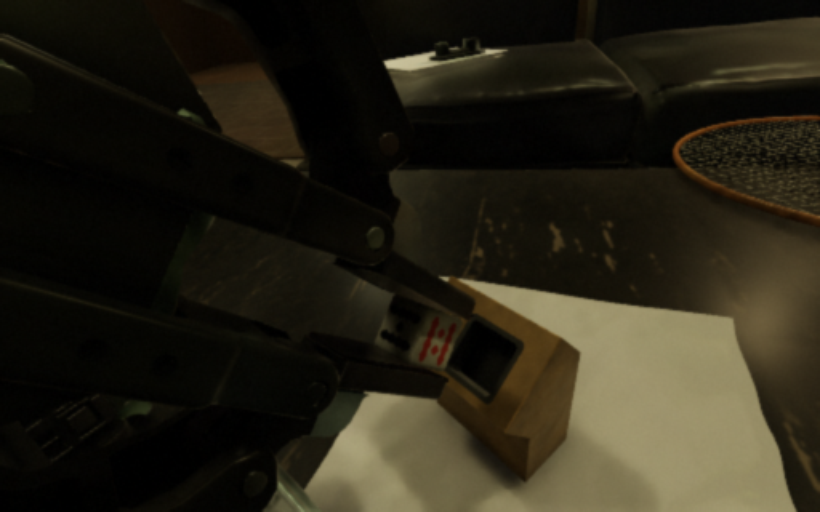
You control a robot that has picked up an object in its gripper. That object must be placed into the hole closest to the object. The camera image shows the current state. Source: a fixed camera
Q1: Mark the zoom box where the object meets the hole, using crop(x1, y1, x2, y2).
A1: crop(390, 290, 560, 460)
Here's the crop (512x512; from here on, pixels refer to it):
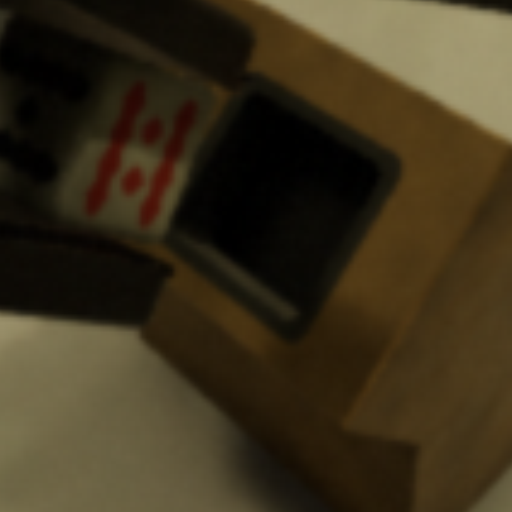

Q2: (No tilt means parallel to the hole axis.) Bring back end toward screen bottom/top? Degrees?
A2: Toward screen top, 4°

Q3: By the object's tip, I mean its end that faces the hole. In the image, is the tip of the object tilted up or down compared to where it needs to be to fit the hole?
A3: up

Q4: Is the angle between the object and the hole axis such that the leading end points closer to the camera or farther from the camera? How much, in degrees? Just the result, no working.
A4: closer, 5°

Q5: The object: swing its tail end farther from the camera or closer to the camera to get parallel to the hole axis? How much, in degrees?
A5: closer, 5°

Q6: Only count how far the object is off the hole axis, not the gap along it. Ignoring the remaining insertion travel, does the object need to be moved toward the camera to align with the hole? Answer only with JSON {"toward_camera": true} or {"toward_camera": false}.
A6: {"toward_camera": true}

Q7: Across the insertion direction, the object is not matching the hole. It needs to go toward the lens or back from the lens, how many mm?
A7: Toward the lens, 1.5 mm.

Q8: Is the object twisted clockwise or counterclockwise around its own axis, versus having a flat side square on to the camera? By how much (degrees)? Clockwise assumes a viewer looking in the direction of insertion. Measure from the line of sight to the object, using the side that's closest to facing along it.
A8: clockwise, 5°

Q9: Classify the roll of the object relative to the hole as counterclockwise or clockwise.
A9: counterclockwise

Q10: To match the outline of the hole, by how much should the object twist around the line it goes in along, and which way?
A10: Clockwise, 9°.
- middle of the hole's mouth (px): [271, 199]
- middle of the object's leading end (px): [136, 144]
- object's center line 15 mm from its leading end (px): [33, 110]
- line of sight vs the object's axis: 41°
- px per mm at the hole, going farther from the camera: 8.0
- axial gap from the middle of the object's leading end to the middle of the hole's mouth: 25.9 mm
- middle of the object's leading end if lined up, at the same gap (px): [150, 143]
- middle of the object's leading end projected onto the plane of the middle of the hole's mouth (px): [258, 199]
